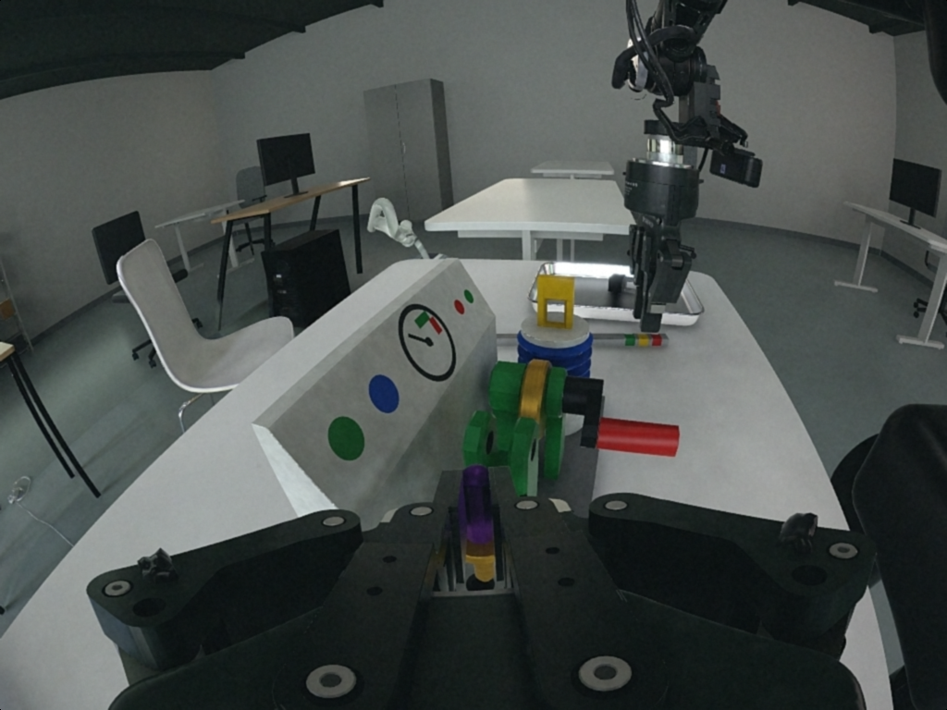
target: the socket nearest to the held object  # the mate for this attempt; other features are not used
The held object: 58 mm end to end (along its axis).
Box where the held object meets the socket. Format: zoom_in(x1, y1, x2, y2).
zoom_in(440, 520, 550, 630)
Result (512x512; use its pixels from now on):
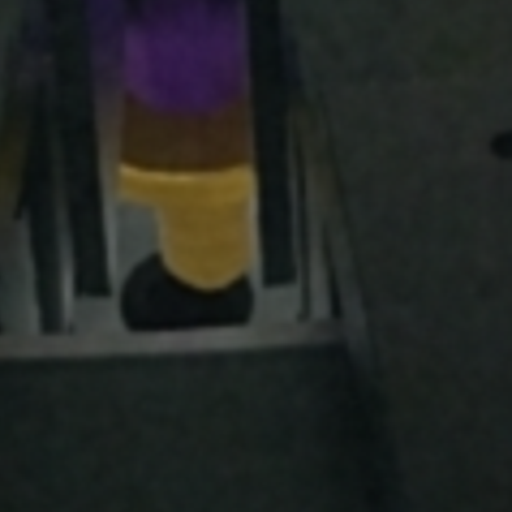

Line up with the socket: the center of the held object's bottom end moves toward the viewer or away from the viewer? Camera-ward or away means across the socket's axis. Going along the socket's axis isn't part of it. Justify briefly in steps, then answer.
Lower end at (210, 268), socket at (186, 301)
Gap along the axis ≈ 14.5 mm
Pushed straight in, it lands at (218, 340)
Its miss has a component of 42.8 px toward the viewer
Scale that way ≈ 9.09 px/mm
Offset = 42.8 / 9.09 = 4.7 mm
=> away

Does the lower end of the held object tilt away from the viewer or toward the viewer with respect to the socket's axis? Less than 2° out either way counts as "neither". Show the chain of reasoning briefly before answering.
If it were straight, the held object would be seen about 29° from end-on
It's seen about 36° from end-on
Its top leans 36 - 29 = 7° away from the viewer, so its lower end points toward the viewer
=> toward
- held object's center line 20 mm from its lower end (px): (197, 125)
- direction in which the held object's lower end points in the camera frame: [0.07, 0.92, 0.38]
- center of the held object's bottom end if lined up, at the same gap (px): (176, 227)
